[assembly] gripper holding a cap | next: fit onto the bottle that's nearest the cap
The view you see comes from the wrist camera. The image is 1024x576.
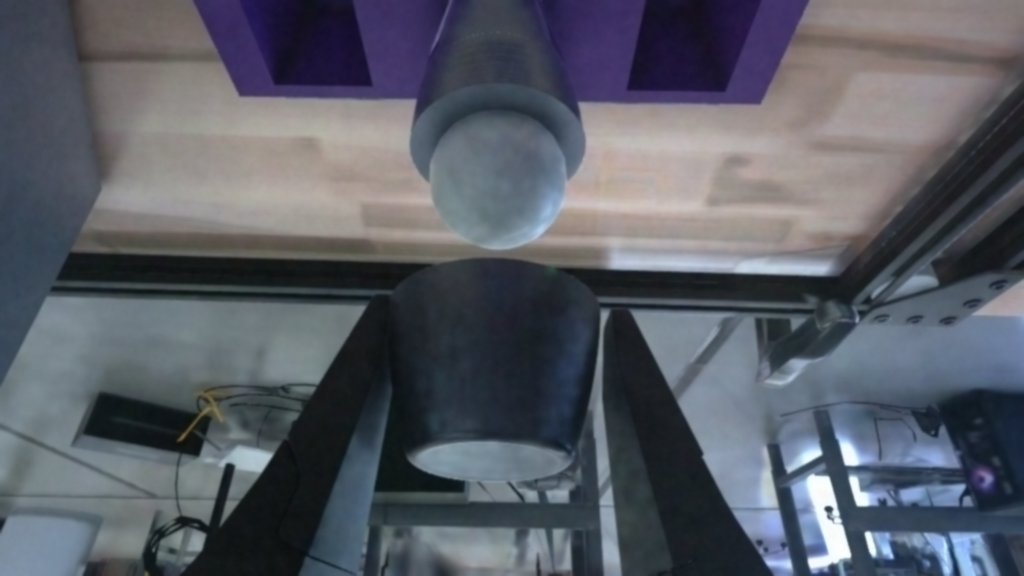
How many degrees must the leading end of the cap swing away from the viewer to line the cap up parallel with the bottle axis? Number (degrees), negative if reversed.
0
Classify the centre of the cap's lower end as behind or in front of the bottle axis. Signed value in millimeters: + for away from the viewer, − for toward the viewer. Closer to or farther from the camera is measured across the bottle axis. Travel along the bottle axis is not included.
+1.6
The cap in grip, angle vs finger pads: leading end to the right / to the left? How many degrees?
0 degrees
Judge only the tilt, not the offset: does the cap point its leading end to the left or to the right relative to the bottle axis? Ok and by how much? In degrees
0 degrees
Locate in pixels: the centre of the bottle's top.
(496, 235)
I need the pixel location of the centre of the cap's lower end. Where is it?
(494, 316)
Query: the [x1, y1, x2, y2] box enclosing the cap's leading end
[388, 256, 600, 360]
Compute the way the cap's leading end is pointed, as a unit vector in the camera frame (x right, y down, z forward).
[0.02, -0.85, 0.52]
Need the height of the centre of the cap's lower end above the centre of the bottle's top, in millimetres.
20.6 mm
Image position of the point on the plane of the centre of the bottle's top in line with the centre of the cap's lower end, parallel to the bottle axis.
(497, 239)
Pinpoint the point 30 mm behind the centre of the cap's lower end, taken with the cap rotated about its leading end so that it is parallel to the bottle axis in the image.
(489, 456)
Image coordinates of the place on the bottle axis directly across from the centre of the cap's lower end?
(494, 312)
